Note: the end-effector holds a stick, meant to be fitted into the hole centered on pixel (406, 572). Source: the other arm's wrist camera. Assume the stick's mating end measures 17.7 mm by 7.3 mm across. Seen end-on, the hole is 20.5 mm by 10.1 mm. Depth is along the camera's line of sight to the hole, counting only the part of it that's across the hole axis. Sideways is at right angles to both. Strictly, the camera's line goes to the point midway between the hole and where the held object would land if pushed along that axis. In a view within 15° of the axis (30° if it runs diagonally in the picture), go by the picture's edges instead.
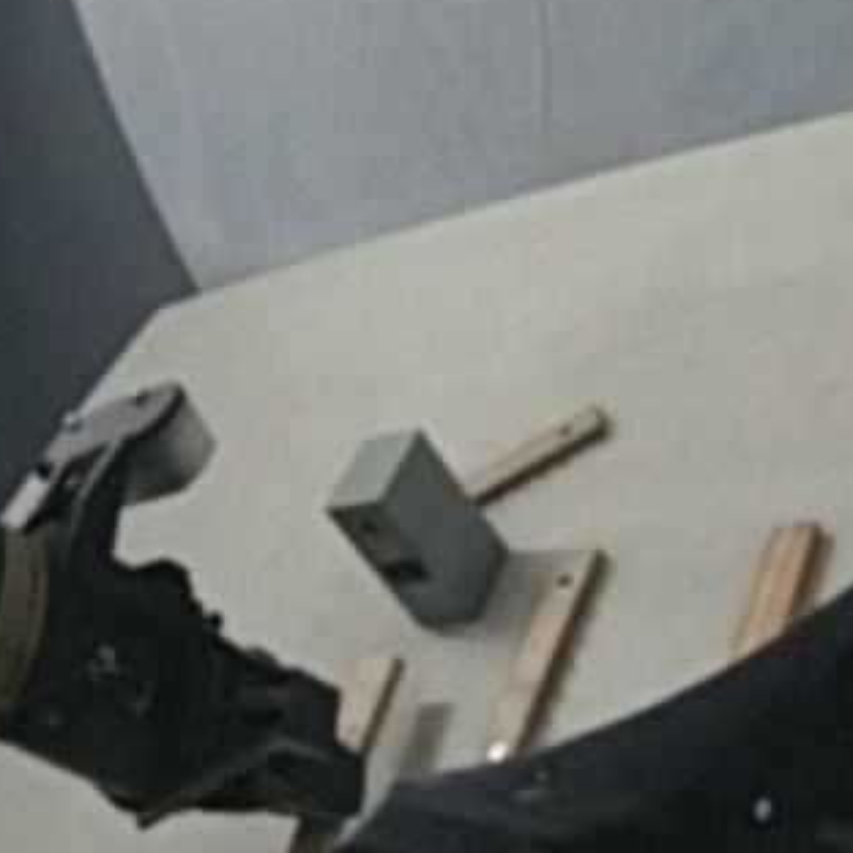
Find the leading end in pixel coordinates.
[385, 657]
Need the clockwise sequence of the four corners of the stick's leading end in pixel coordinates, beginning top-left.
[364, 650], [397, 651], [407, 664], [374, 663]
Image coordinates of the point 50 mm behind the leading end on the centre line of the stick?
[341, 769]
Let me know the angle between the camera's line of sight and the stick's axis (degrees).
62°
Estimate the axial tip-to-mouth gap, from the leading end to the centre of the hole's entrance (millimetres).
33.1 mm
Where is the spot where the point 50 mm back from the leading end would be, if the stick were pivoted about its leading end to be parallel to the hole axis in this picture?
[338, 768]
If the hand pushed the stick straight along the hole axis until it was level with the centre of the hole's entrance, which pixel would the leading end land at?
[416, 590]
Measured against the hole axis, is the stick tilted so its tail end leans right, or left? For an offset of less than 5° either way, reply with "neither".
neither
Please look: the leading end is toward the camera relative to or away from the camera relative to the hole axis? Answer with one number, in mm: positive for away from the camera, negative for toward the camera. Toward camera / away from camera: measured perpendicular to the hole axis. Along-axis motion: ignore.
+7.4
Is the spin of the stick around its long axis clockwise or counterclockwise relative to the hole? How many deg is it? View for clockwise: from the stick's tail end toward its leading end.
Can't tell exactly from this view: somewhere between 27° clockwise and 1° counterclockwise. A closer look or another angle would help.
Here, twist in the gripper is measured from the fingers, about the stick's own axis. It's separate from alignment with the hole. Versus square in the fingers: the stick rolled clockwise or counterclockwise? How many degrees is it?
Unclear from this view: somewhere between 28° clockwise and 0°. A closer look or another angle would help.
